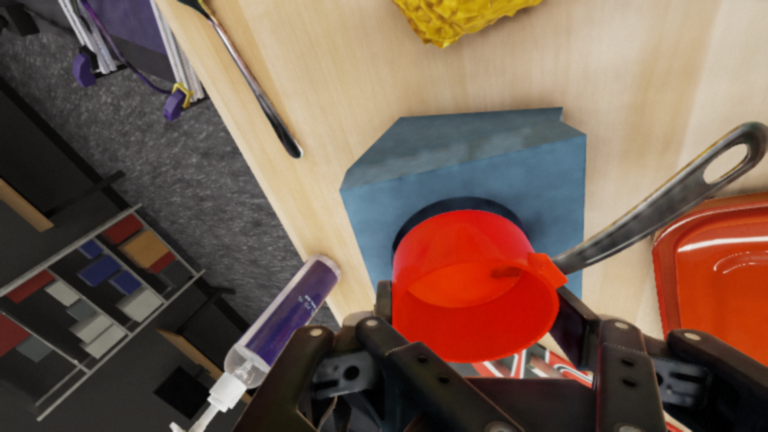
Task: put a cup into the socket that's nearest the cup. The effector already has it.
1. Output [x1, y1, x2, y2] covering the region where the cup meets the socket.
[300, 120, 550, 370]
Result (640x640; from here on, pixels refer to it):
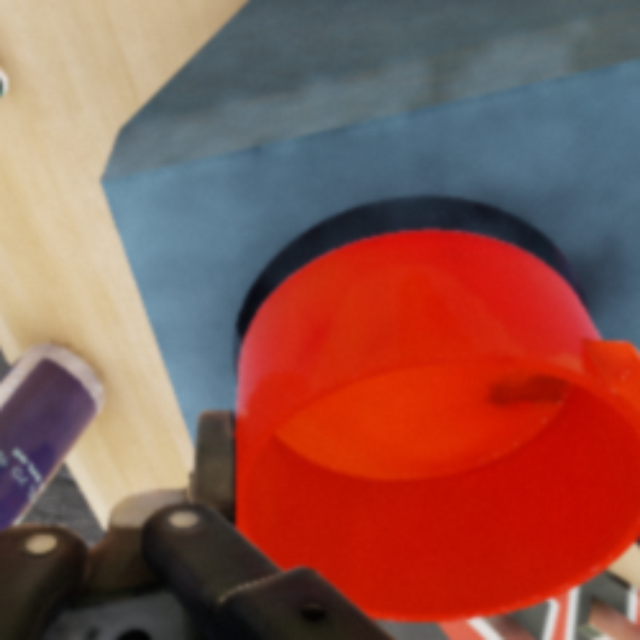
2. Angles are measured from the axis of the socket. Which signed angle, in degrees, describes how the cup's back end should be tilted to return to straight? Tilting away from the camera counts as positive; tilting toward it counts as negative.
-7°
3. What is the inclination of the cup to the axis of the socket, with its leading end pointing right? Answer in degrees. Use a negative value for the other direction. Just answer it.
3
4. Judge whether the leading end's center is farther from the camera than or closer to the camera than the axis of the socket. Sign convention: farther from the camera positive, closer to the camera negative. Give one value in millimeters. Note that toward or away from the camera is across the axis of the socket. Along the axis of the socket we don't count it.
-1.0
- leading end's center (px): (409, 365)
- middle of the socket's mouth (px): (408, 355)
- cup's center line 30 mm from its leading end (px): (434, 483)
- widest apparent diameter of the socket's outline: 359 px
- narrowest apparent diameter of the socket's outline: 286 px
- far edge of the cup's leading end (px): (440, 471)
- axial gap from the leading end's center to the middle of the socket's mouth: 4.6 mm
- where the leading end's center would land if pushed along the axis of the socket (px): (406, 351)
